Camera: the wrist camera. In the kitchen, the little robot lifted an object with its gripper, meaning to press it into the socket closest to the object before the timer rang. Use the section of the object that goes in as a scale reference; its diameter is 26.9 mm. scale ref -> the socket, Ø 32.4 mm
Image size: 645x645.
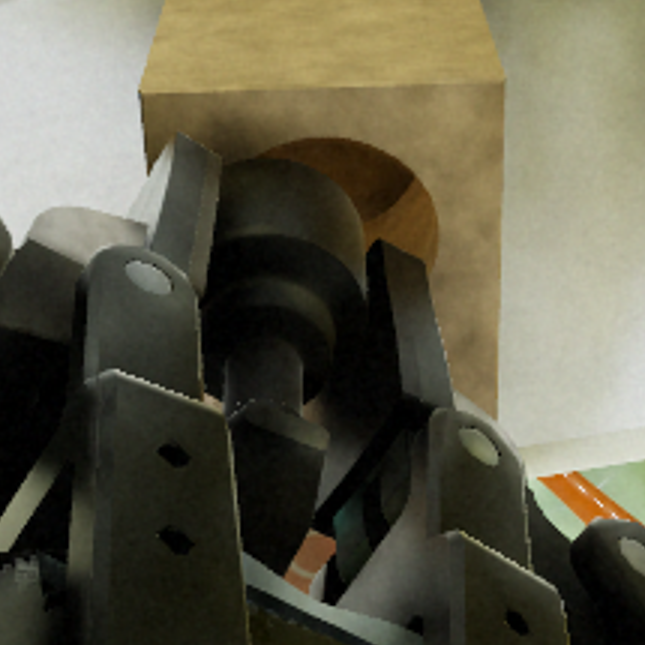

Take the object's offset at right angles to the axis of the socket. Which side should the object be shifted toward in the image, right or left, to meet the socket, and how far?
Right, 8.0 mm

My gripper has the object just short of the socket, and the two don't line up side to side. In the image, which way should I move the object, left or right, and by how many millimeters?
Right, 8.0 mm

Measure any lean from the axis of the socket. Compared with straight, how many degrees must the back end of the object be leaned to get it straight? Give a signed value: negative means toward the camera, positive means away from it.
+3°

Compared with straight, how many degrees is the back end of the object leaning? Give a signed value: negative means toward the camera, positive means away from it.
-3°
